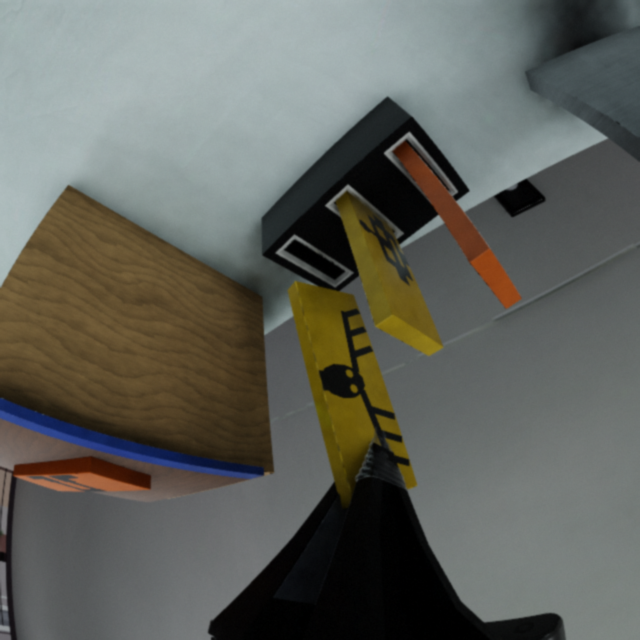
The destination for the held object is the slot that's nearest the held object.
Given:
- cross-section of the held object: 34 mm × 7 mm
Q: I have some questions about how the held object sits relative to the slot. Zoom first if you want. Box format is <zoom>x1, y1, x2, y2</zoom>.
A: <zoom>170, 200, 460, 490</zoom>
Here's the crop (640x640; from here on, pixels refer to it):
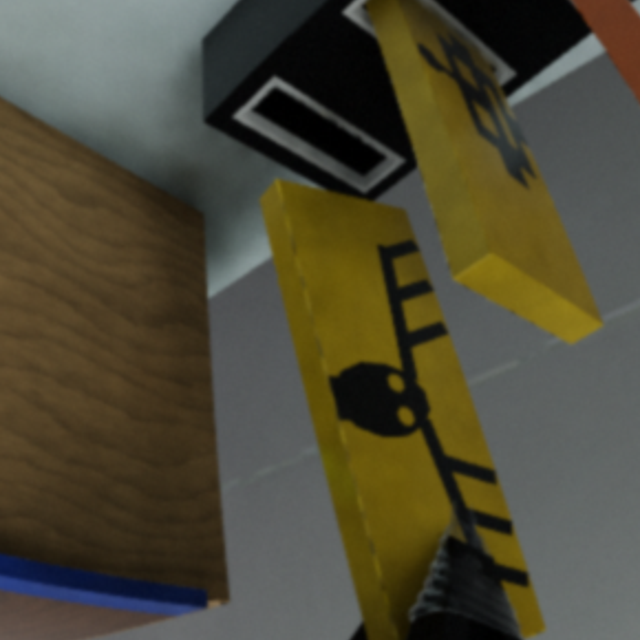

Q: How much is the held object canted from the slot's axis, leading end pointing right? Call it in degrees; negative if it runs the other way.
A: -5

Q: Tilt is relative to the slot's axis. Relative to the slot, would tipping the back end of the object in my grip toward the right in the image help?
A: No

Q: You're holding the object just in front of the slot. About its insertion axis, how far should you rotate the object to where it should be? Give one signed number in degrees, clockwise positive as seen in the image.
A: +10°

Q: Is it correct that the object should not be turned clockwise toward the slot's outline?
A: No

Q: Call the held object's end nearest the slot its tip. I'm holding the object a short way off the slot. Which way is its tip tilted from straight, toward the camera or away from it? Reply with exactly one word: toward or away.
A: toward

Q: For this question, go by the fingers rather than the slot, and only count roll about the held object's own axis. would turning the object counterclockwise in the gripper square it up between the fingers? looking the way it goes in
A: no

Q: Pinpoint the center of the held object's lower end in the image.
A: [335, 203]

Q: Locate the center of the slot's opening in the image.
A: [323, 139]

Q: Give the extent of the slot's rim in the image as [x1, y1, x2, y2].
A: [243, 85, 395, 186]

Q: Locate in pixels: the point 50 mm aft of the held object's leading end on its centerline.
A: [403, 428]

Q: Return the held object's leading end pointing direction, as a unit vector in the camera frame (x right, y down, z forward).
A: [-0.24, -0.83, 0.50]

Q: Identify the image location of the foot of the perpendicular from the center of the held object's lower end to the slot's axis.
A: [336, 203]

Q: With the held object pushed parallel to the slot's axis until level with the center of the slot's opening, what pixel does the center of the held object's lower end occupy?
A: [323, 139]

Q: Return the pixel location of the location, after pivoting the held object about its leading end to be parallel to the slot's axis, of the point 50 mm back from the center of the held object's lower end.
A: [378, 421]
